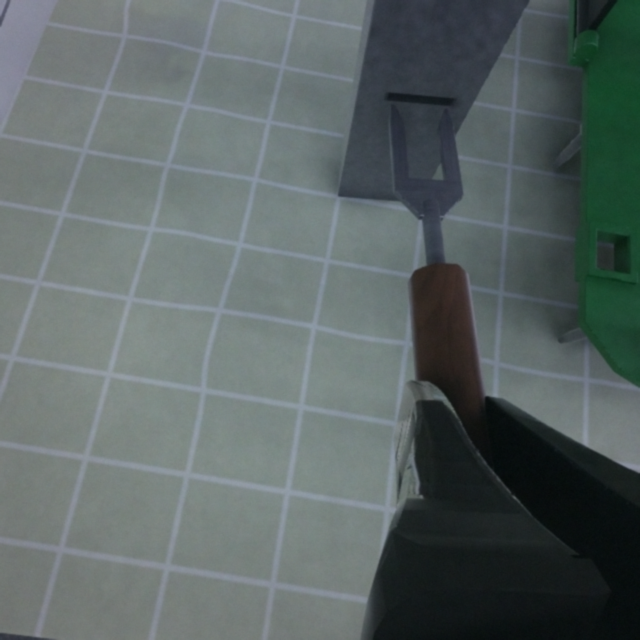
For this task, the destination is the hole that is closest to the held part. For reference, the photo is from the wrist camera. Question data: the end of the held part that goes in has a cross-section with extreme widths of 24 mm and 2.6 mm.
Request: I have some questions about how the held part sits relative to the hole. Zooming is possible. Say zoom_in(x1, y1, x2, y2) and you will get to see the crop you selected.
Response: zoom_in(250, 20, 550, 320)
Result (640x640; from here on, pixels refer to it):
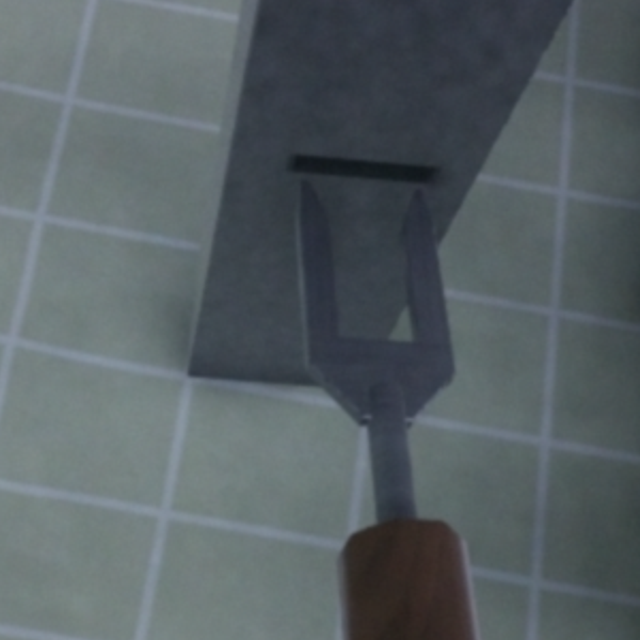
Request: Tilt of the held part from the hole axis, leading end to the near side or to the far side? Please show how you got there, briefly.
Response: If it were straight, the held part would be seen about 50° from end-on
It's seen about 41° from end-on
Its back end leans 50 - 41 = 9° to the near side, so its leading end points to the far side
Final answer: far side
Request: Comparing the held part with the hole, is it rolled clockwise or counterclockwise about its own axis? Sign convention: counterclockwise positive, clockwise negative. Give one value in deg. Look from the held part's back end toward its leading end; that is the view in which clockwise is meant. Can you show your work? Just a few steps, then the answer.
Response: Across its leading end, its midline runs from [298, 184] to [422, 195]
Matched to the hole, that would run from [298, 185] to [422, 193]
So it's rolled about 1° clockwise
Final answer: -1
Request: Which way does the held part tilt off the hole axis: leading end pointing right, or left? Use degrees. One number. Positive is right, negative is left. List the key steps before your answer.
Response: Leading end at [360, 189]
50 mm back along its center line: [385, 418]
If it were straight, that would be at [361, 447]
The difference has a component of 24.2 px right
At about 6.42 px/mm, that's 24.2 / 6.42 = 3.8 mm
Its back end leans asin(3.8 / 50) = 4° that way, so its leading end points left
Final answer: -4
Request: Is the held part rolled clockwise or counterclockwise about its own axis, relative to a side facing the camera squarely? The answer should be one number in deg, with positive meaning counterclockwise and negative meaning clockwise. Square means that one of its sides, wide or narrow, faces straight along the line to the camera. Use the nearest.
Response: -21
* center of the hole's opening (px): [363, 169]
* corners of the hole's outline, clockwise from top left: [295, 154], [436, 167], [428, 183], [291, 171]
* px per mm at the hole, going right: 5.7
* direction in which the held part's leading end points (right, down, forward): [0.01, -0.91, 0.42]
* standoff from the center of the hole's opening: 5.8 mm
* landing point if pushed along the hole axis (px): [360, 162]
